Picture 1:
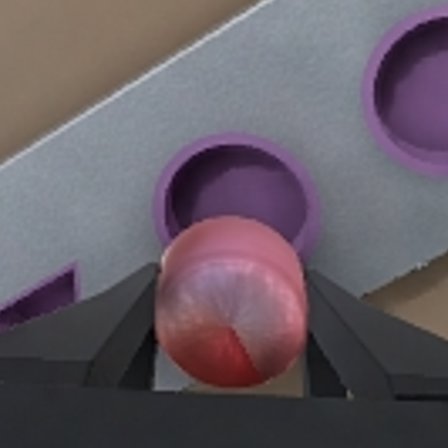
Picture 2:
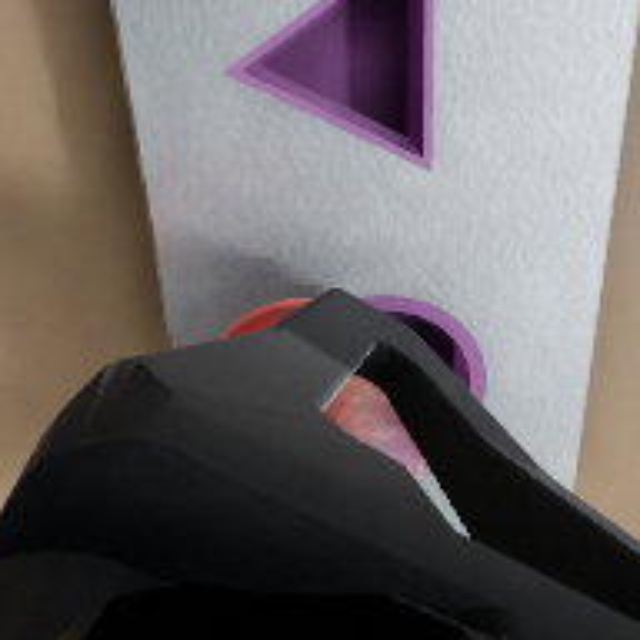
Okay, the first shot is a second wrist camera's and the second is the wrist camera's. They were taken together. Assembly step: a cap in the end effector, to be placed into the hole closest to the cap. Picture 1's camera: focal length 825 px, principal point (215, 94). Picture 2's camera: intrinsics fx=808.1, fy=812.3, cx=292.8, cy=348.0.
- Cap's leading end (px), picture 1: (231, 282)
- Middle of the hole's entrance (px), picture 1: (236, 214)
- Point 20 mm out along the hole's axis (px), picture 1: (229, 251)
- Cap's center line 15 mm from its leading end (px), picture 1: (230, 321)
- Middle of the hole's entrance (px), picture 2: (372, 397)
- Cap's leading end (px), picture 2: (308, 388)
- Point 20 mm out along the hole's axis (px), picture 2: (395, 474)
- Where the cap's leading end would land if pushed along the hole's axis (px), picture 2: (303, 365)
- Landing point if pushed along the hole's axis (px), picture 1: (233, 269)
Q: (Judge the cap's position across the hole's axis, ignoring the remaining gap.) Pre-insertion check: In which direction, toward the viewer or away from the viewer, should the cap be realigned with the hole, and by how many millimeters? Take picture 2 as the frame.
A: Away from the viewer, 9 mm
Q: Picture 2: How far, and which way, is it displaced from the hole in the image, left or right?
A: 10 mm left
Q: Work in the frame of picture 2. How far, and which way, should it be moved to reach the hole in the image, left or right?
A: 10 mm right
